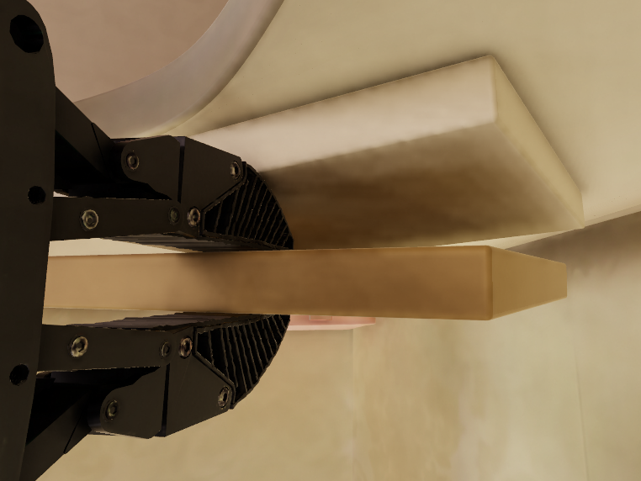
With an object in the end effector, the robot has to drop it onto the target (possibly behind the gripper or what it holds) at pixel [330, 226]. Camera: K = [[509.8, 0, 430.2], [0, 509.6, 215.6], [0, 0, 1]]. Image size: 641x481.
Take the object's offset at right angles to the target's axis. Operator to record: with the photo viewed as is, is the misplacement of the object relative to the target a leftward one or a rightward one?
Leftward
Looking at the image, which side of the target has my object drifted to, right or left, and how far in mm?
Left, 8.0 mm
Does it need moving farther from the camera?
Yes.
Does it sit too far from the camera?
No.
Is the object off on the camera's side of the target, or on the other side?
the camera's side
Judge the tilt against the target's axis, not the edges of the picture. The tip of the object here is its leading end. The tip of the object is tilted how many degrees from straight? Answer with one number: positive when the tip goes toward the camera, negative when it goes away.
+7°
